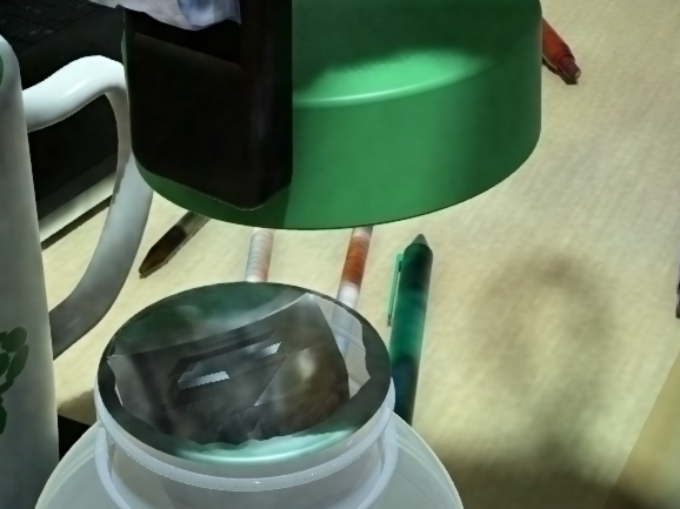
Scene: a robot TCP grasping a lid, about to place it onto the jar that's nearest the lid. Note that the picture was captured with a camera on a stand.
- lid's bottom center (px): [334, 132]
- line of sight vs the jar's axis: 52°
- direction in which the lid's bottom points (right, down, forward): [0.10, 0.79, 0.61]
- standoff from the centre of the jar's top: 37.3 mm
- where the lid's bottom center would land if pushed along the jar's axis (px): [329, 333]
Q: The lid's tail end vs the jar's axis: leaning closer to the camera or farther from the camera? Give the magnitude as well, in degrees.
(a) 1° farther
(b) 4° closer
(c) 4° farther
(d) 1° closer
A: c
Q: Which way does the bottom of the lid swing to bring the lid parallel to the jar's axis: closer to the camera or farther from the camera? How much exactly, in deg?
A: 4° farther
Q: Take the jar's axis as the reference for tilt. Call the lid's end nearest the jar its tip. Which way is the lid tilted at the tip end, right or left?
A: Right
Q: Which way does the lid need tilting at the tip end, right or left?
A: Left
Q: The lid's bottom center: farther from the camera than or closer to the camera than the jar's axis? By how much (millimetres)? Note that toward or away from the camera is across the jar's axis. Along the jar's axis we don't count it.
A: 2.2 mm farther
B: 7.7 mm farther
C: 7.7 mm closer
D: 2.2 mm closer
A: B
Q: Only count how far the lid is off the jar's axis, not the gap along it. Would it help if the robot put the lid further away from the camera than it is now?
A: No
